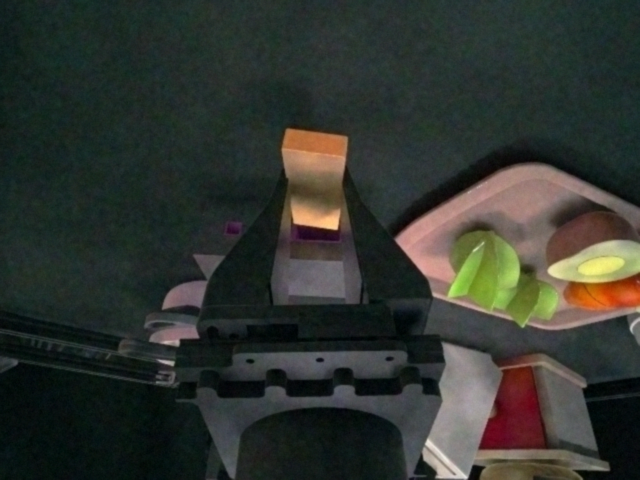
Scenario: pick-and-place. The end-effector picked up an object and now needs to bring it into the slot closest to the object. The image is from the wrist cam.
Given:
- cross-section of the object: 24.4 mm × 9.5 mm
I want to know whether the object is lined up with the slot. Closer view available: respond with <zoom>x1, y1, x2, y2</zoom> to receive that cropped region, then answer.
<zoom>210, 70, 440, 300</zoom>
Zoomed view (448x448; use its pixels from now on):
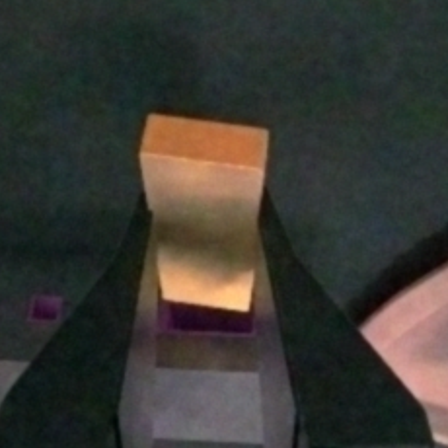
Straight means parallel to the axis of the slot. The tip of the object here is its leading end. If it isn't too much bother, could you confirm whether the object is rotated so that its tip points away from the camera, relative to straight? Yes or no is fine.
Yes
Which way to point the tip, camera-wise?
Toward the camera.
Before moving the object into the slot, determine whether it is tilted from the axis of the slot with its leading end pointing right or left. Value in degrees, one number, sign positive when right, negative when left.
0
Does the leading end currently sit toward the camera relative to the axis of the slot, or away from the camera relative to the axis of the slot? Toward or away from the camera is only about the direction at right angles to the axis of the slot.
toward
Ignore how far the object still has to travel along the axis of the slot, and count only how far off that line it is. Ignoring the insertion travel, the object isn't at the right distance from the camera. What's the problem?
It's too close to the camera.
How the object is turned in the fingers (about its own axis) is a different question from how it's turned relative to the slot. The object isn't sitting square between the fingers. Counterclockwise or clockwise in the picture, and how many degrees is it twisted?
Clockwise, 10°
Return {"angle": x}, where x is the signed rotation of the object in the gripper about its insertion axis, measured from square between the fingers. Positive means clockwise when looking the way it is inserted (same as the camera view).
{"angle": 10}
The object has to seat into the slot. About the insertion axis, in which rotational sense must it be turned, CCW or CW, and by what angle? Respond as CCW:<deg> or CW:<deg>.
CCW:6
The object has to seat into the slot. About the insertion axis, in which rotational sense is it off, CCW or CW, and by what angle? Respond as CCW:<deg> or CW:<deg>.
CW:6
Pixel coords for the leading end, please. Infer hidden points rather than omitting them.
[208, 290]
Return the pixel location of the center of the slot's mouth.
[210, 316]
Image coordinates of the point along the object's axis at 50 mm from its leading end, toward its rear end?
[206, 203]
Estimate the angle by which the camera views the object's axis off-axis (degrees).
23 degrees
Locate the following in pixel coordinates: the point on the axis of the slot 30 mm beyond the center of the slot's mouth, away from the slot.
[208, 258]
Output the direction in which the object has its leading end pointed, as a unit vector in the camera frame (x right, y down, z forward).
[0.00, 0.34, 0.94]
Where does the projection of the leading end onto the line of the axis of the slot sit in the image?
[209, 281]
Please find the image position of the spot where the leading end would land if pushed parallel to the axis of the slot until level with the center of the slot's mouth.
[209, 324]
